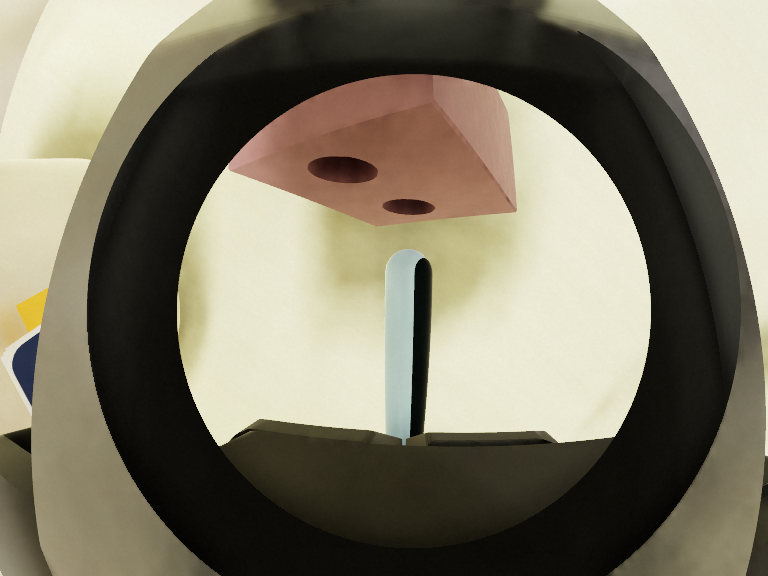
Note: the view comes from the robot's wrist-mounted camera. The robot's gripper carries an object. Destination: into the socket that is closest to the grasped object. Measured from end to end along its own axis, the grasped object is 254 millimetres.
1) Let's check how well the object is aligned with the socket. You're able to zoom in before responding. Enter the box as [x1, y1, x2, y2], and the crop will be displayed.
[260, 110, 600, 450]
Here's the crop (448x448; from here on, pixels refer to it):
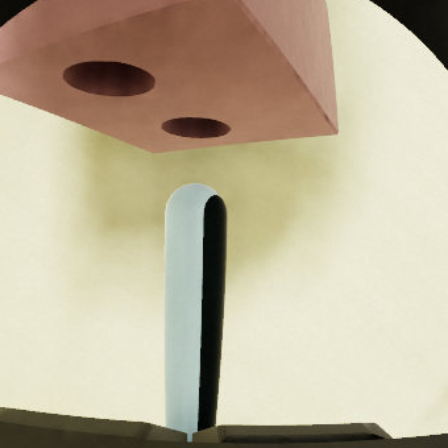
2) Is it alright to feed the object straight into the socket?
Not yet. Tilt the object's rear end 5 degrees further from the camera, pivoting on its leading end. Move the object 4.2 mm further from the camera. Then guide it straight in.
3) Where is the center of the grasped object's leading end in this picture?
x=196, y=184
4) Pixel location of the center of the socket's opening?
x=196, y=128
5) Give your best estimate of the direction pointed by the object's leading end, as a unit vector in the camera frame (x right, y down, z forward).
[0.04, -0.99, 0.15]
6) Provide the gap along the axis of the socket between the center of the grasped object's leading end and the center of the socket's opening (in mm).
14.5
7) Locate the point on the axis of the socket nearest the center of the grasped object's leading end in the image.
x=195, y=187
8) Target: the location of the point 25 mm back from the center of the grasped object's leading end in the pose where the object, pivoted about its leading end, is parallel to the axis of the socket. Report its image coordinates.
x=194, y=295
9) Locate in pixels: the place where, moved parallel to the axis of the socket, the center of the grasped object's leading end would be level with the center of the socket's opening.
x=197, y=123
